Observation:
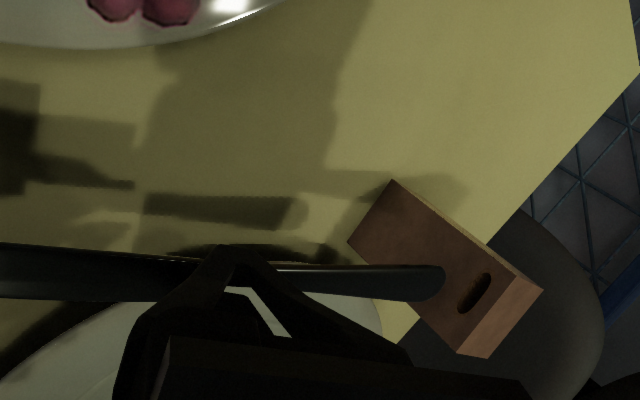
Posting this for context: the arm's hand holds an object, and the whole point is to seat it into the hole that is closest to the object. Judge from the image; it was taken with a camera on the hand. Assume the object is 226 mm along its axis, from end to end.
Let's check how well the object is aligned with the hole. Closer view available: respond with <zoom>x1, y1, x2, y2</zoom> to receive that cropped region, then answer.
<zoom>310, 160, 540, 390</zoom>
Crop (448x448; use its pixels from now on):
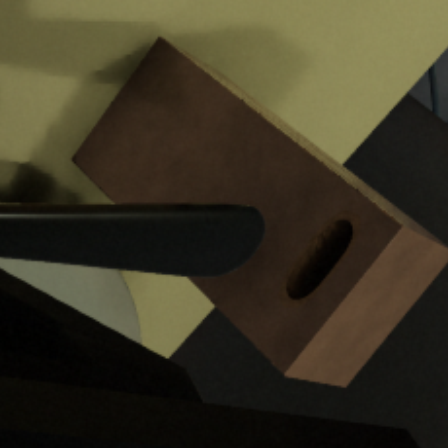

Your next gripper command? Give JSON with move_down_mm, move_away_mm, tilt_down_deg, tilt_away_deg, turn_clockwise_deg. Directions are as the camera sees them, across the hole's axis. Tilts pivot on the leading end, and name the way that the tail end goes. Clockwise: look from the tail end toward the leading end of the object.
{"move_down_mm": -1.3, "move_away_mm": -3.5, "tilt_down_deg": -13, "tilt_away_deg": -12, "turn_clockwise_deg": 0}

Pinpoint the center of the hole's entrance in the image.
(319, 259)

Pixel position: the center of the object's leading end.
(259, 242)

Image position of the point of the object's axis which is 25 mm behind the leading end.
(181, 239)

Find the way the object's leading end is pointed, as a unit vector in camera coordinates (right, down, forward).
[0.83, 0.12, 0.55]

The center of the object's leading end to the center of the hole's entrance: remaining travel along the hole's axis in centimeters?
2.50 cm

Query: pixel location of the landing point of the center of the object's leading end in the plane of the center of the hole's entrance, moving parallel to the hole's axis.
(305, 260)
